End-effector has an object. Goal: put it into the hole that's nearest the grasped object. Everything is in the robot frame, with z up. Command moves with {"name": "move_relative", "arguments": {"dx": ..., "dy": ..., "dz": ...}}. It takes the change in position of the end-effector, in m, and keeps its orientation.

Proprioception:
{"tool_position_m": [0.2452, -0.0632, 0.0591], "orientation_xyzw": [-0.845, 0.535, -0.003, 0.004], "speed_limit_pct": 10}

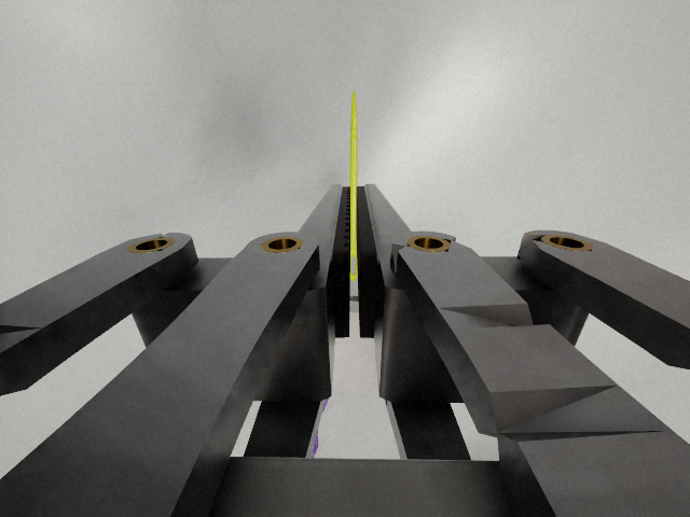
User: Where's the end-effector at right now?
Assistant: [0.2452, -0.0632, 0.0591]

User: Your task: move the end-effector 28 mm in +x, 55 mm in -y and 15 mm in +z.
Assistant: {"name": "move_relative", "arguments": {"dx": 0.0280, "dy": -0.0550, "dz": 0.0150}}
